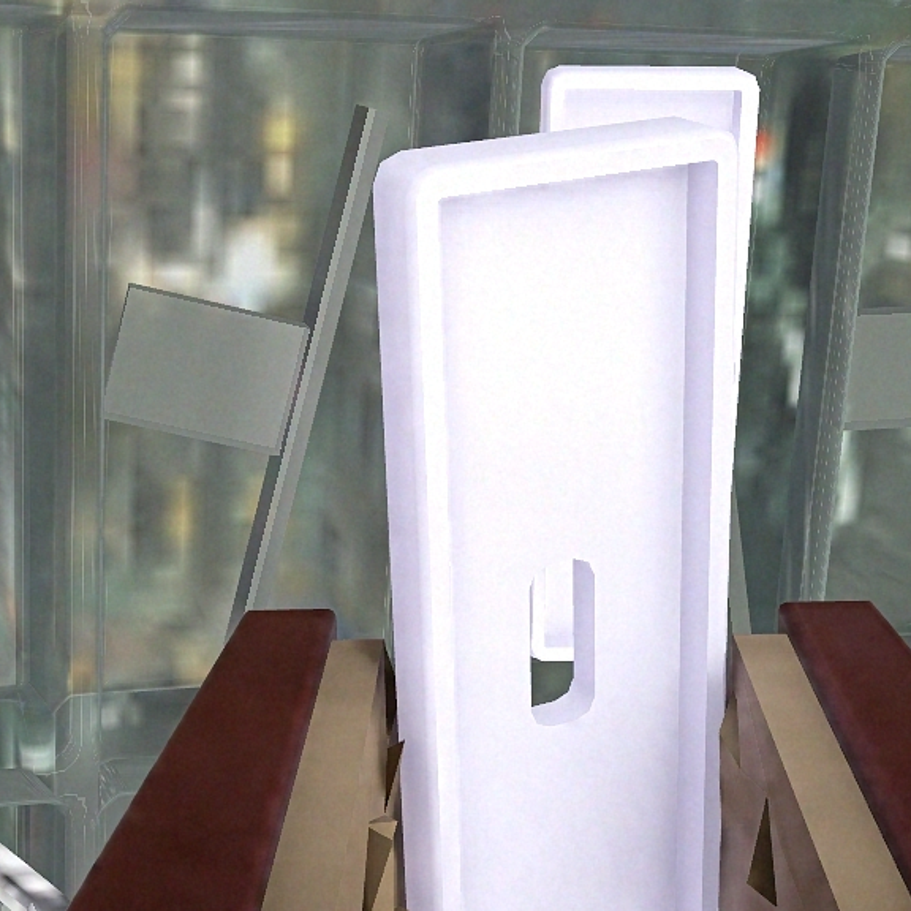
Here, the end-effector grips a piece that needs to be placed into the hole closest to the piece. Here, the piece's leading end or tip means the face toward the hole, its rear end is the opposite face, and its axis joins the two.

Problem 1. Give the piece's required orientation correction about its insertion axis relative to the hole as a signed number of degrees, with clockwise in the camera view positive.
7°
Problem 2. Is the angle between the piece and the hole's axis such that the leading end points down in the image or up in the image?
up
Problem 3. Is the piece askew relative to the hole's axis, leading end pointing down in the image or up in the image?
up
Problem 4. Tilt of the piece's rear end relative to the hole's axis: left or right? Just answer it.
right
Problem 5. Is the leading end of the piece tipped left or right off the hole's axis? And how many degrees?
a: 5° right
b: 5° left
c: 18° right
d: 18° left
b
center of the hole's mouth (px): (294, 399)
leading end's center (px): (541, 626)
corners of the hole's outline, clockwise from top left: (105, 6), (497, 23), (453, 731), (99, 761)
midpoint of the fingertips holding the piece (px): (560, 898)
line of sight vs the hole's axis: 20°
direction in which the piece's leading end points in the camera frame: [-0.39, -0.31, 0.87]
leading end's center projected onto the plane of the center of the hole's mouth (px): (285, 401)
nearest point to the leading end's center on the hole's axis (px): (554, 622)
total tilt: 7°
